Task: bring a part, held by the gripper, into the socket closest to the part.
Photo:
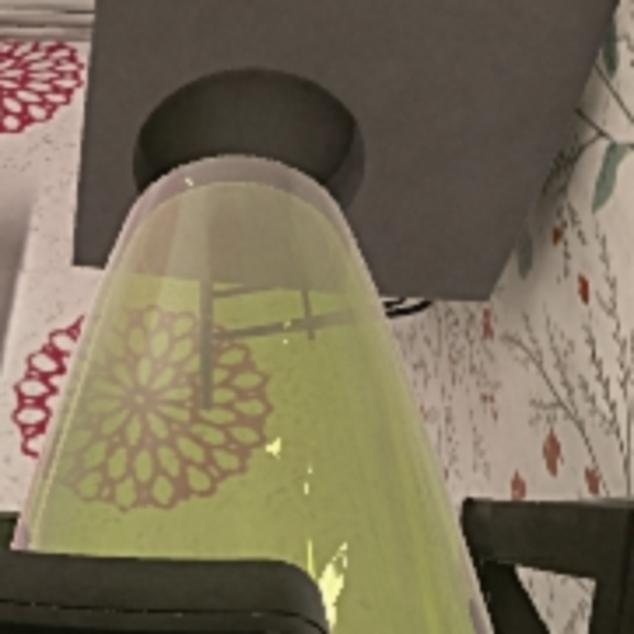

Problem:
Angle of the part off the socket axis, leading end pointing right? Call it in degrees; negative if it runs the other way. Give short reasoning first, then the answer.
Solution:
Leading end at x=235, y=248
50 mm back along its center line: x=237, y=385
If it were straight, that would be at x=243, y=398
The difference has a component of 4.5 px left
At about 4.58 px/mm, that's 4.5 / 4.58 = 1.0 mm
Its back end leans asin(1.0 / 50) = 1° that way, so its leading end points right
Answer: 1
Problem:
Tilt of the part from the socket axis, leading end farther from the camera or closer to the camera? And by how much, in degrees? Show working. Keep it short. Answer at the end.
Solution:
If it were straight, the part would be seen about 43° from end-on
It's seen about 37° from end-on
Its back end leans 43 - 37 = 6° closer to the camera, so its leading end points farther from the camera
Answer: 6° farther
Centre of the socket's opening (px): x=249, y=168
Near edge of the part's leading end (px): x=229, y=152
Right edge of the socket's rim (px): x=365, y=161
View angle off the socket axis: 37°
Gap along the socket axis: 34.5 mm
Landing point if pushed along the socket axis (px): x=232, y=169
